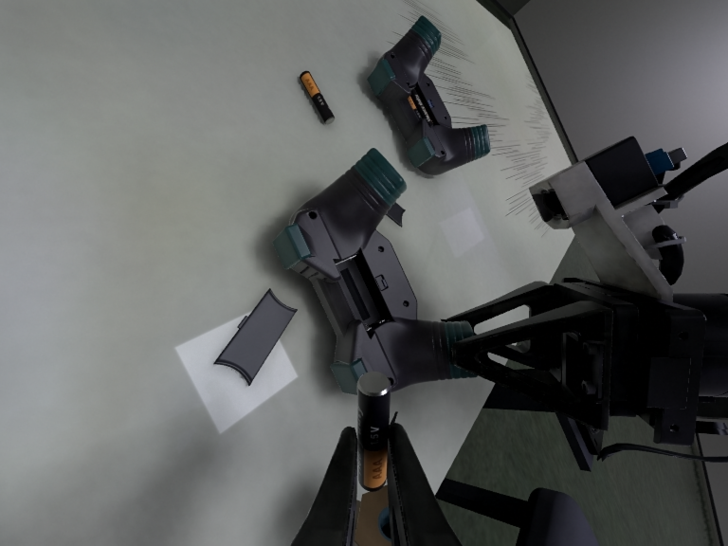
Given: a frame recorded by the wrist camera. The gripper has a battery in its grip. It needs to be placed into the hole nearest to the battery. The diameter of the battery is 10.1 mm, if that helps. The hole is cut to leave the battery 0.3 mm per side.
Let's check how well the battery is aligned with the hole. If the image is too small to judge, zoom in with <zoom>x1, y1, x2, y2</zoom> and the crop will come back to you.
<zoom>270, 356, 460, 546</zoom>
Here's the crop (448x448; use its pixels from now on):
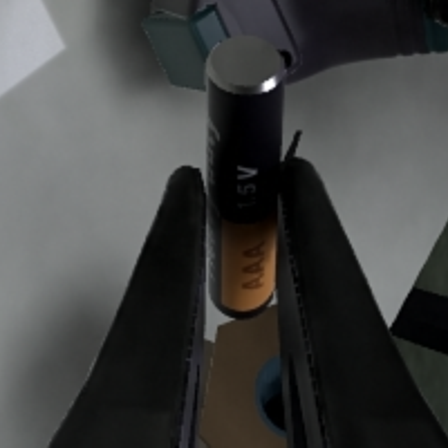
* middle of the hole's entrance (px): [290, 394]
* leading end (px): [241, 290]
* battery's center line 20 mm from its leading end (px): [242, 196]
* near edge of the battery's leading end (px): [238, 325]
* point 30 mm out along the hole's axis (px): [297, 287]
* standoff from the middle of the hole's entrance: 34.7 mm
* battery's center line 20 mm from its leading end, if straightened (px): [241, 200]
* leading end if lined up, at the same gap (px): [298, 268]
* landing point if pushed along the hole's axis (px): [239, 416]
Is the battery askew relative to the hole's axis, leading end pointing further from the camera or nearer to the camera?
nearer
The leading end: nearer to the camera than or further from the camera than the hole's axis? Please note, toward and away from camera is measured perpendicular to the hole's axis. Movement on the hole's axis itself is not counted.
nearer
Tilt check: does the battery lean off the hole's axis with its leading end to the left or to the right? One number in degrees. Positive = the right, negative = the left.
0
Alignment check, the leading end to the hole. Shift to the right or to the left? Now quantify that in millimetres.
8.6 mm right
